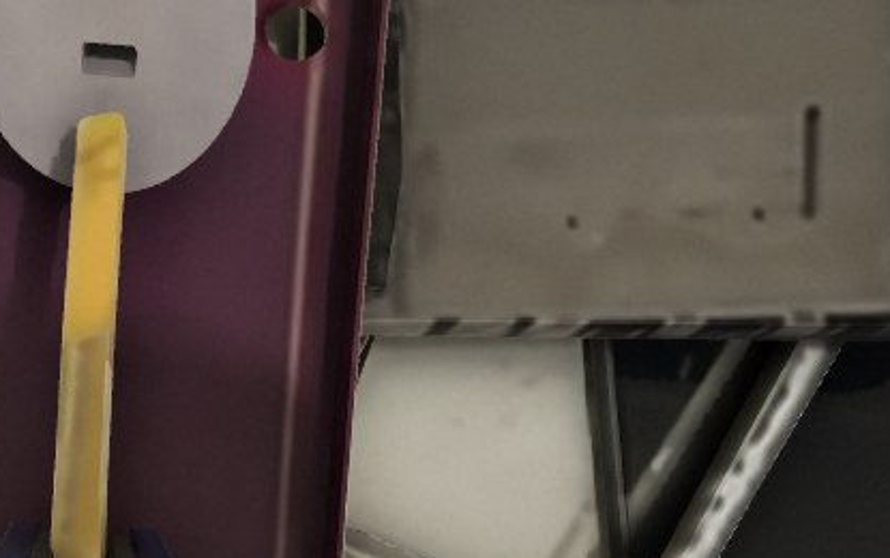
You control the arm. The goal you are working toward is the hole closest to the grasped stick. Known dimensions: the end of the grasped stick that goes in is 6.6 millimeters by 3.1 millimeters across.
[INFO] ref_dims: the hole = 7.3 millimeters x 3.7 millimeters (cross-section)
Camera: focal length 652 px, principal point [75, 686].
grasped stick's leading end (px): [102, 122]
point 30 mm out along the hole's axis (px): [94, 246]
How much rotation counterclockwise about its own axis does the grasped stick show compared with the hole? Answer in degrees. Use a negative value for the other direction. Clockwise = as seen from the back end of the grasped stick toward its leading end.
+17
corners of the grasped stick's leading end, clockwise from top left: [77, 117], [123, 105], [127, 127], [82, 138]
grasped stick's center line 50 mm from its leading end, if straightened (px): [77, 447]
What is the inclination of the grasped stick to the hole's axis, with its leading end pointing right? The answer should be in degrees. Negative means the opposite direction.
-1
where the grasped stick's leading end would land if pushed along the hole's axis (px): [104, 95]
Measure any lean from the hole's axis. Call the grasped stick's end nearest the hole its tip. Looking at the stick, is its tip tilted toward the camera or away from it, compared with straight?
toward
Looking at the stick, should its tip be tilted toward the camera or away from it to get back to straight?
away
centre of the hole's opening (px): [109, 60]
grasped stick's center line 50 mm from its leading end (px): [84, 454]
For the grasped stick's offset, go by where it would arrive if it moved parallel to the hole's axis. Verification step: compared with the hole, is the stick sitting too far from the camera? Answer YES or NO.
YES
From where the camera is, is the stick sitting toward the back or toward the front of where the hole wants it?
back
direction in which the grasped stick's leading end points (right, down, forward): [0.05, -0.98, 0.20]
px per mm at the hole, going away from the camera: 8.8
